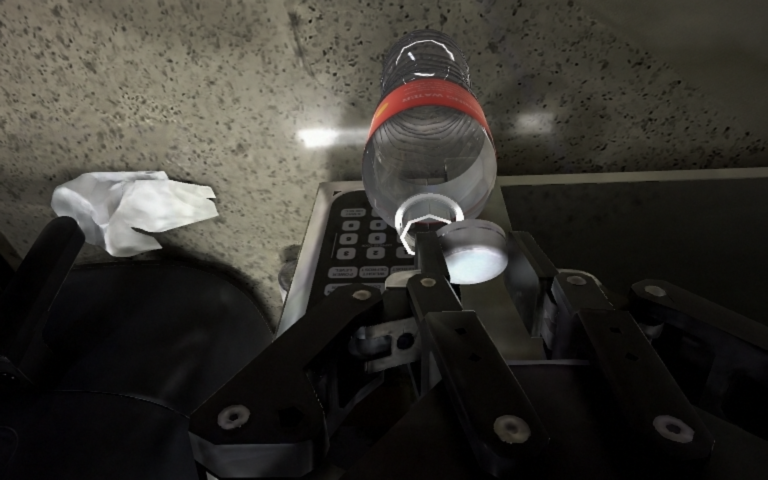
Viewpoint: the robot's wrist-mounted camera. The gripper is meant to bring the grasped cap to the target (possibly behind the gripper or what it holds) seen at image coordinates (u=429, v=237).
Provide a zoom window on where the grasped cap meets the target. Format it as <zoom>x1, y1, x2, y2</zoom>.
<zoom>360, 140, 590, 370</zoom>
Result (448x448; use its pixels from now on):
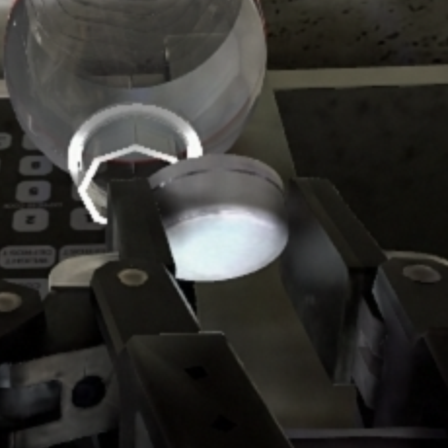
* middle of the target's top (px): x=134, y=190
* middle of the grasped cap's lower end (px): x=208, y=195
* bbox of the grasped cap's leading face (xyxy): [135, 151, 282, 234]
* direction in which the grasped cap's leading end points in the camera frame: [-0.02, -0.83, 0.56]
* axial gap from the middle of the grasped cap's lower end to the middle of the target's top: 10.0 mm
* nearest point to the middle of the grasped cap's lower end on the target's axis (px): x=135, y=222
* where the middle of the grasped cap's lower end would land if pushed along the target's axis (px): x=204, y=164
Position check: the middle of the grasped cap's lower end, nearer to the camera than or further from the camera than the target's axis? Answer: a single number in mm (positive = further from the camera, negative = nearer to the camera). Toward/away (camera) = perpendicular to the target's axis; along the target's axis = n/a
-5.0
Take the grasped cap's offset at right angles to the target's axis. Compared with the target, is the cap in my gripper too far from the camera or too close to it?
It's too close to the camera.
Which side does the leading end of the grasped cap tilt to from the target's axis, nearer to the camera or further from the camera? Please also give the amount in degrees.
17 degrees nearer
